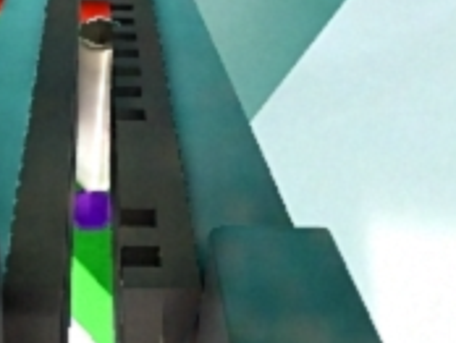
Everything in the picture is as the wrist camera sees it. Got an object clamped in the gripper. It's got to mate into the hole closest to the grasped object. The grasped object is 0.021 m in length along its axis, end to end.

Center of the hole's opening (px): (90, 208)
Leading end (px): (96, 176)
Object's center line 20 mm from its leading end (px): (99, 41)
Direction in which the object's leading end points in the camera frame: [-0.01, 0.61, 0.79]
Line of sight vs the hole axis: 31°
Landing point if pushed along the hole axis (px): (93, 244)
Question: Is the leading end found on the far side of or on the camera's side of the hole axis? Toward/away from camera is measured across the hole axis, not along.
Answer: Camera's side
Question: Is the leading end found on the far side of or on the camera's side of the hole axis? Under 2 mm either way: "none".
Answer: Camera's side
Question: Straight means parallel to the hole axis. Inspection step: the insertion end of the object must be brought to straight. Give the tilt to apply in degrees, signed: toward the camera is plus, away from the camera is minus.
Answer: -3°
